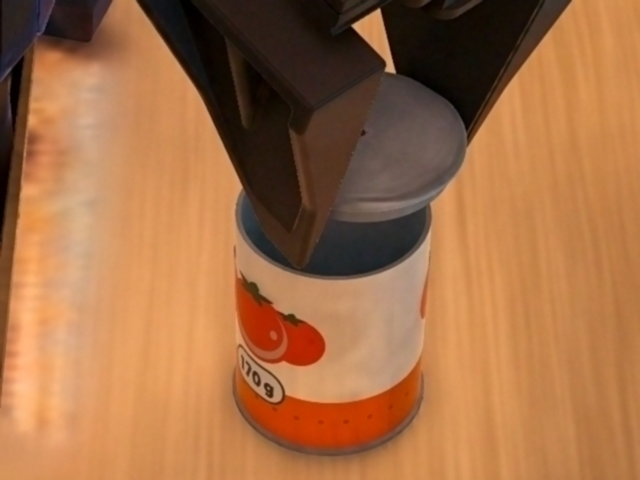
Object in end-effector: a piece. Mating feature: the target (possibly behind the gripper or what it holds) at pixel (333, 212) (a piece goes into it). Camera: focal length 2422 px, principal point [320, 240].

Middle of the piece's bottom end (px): [359, 159]
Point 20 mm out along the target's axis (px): [335, 144]
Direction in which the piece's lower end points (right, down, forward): [-0.01, 0.73, 0.68]
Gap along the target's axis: 20.5 mm
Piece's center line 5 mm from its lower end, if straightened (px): [360, 142]
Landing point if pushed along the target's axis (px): [356, 229]
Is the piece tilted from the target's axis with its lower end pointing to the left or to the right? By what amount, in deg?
0°
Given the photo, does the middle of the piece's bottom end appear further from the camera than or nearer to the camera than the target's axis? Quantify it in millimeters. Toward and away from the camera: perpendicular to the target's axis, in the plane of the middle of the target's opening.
Nearer, 5.3 mm
